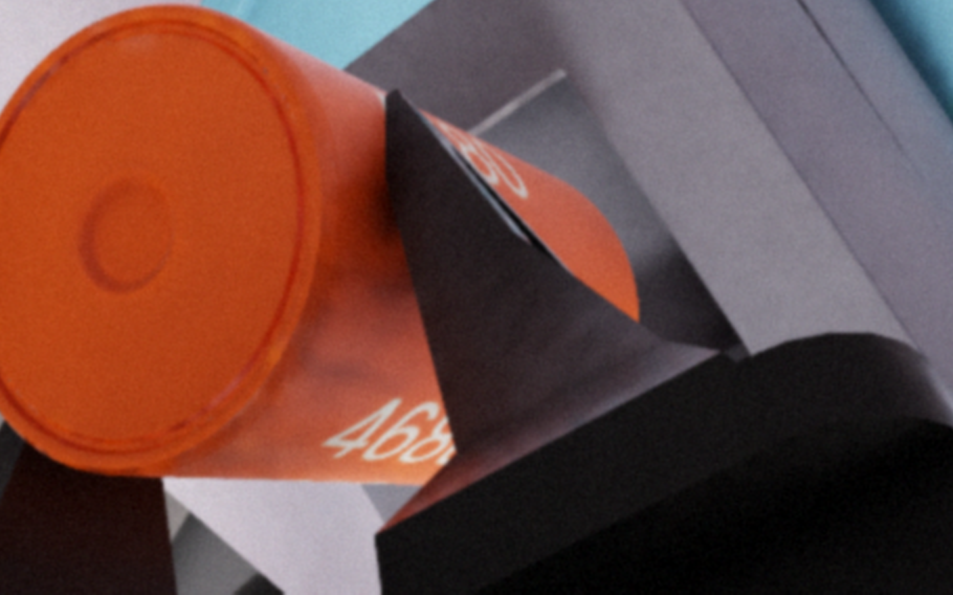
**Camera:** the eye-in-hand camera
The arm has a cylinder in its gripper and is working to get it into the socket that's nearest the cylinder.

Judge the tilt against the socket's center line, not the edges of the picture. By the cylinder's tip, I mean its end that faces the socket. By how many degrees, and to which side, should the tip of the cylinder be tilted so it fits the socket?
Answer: 7° to the left
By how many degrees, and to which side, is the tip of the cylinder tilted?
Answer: 7° to the right
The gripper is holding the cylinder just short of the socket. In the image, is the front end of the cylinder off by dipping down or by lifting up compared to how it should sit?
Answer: down
